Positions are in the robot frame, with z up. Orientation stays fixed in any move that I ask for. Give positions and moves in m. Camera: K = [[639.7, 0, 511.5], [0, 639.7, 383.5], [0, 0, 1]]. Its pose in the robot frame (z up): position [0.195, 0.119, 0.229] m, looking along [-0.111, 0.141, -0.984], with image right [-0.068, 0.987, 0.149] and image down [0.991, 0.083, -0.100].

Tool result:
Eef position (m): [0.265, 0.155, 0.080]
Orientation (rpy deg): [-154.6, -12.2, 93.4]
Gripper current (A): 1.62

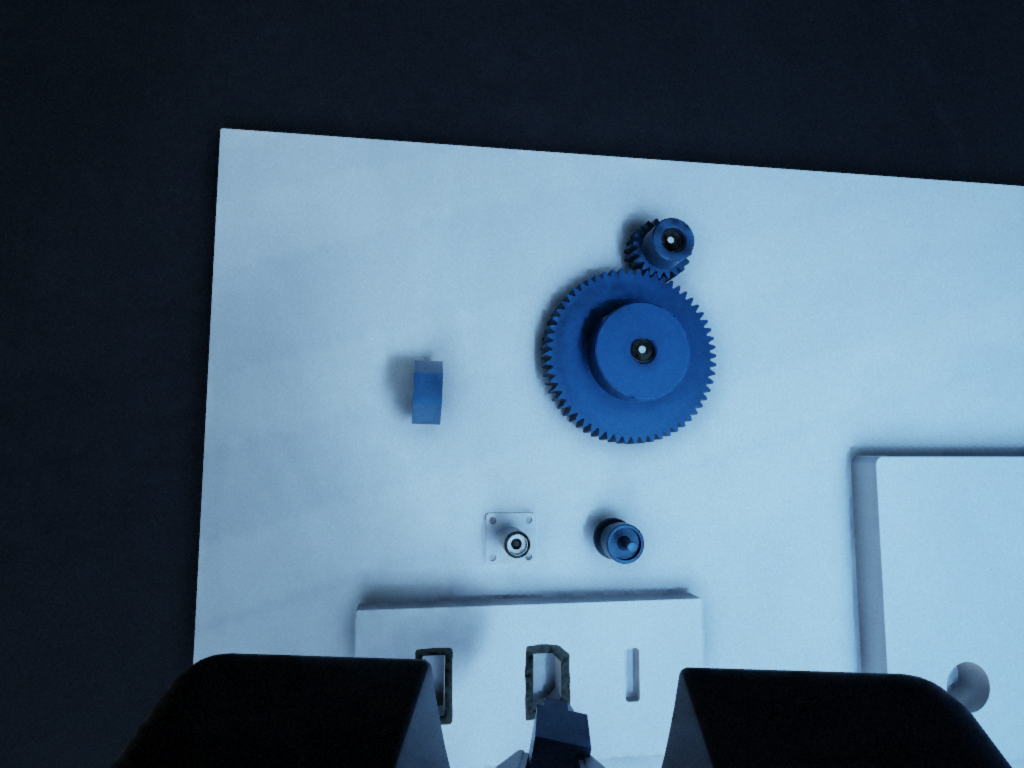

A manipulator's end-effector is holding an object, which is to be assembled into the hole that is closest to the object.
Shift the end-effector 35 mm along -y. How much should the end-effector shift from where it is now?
[0.000, -0.035, 0.000]
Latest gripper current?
1.62 A
